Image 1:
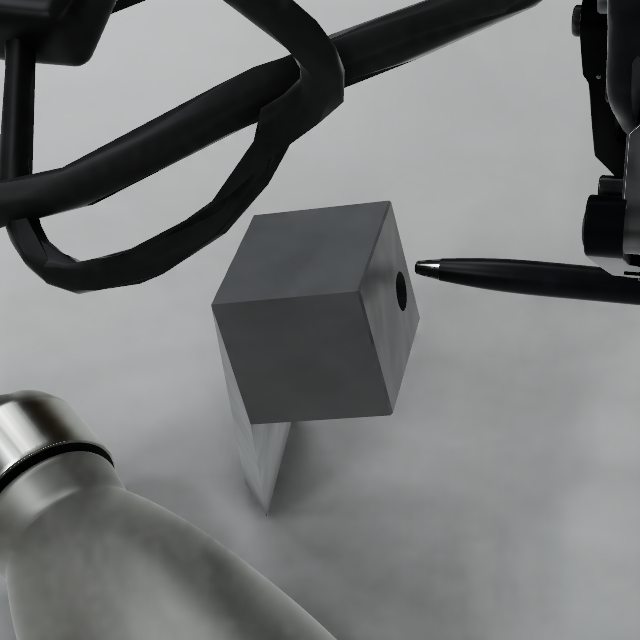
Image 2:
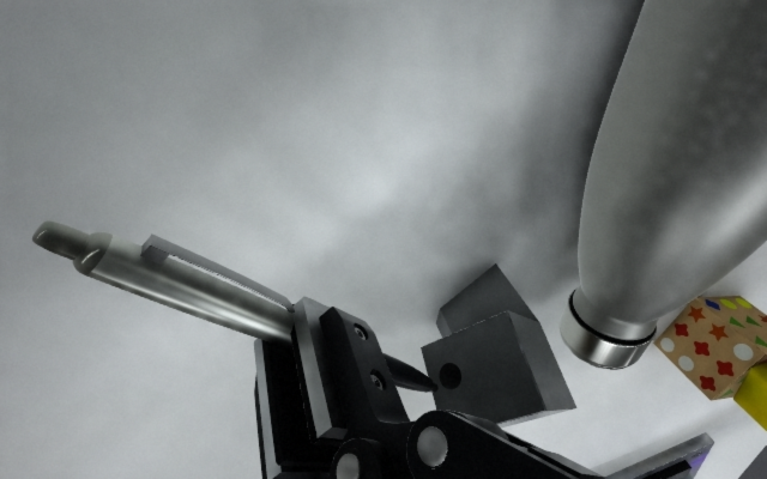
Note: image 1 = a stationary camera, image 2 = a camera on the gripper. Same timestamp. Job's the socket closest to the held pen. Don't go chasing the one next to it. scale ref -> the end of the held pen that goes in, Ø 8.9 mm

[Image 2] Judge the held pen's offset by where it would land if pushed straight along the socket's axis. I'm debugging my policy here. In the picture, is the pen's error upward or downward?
Downward
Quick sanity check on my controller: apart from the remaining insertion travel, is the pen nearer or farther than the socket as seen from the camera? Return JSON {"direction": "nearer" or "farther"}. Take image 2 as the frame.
{"direction": "farther"}
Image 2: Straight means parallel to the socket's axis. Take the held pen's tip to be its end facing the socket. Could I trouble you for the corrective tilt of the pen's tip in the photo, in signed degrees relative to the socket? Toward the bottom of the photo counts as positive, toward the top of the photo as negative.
-10°
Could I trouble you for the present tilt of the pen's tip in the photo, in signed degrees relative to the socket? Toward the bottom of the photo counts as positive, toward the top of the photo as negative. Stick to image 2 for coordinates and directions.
+10°
